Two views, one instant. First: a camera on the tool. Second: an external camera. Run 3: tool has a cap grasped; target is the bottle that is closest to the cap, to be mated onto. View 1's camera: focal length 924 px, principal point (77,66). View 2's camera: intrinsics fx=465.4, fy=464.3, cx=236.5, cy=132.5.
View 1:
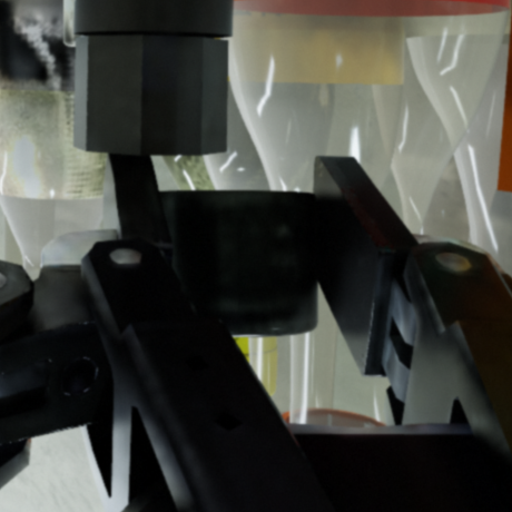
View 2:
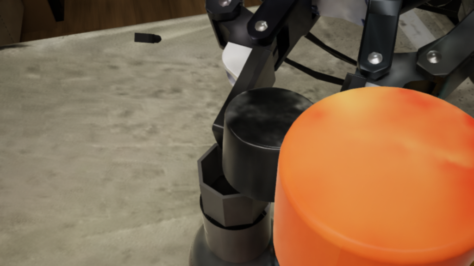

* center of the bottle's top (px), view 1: (148,149)
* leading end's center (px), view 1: (224,192)
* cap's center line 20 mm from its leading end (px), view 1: (226,303)
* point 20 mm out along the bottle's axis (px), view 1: (146,256)
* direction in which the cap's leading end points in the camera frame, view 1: [0.00, -0.99, 0.17]
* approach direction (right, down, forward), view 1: [0.02, -1.00, 0.01]
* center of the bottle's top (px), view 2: (232,167)
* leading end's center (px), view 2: (268,166)
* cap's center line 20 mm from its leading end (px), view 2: (273,125)
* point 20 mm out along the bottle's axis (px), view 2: (230,133)
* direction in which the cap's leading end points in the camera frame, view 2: [-0.05, 0.74, 0.67]
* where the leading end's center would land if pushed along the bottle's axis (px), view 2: (267,179)
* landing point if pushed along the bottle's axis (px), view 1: (224,150)
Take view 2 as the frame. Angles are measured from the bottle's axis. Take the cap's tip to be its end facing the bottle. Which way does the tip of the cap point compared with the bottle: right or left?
Left
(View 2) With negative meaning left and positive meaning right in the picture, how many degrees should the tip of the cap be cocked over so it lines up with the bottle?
4.6°
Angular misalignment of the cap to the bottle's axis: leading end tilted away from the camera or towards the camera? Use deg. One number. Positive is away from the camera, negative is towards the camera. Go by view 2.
-7.8
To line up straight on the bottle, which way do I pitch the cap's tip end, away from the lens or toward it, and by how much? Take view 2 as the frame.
Away from the lens, 7.8°
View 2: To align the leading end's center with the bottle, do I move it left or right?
left
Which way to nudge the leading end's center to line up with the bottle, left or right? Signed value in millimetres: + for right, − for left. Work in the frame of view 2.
-13.1
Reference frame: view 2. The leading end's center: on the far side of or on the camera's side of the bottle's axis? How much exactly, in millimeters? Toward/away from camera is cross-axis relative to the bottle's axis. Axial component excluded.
camera's side, 5.6 mm
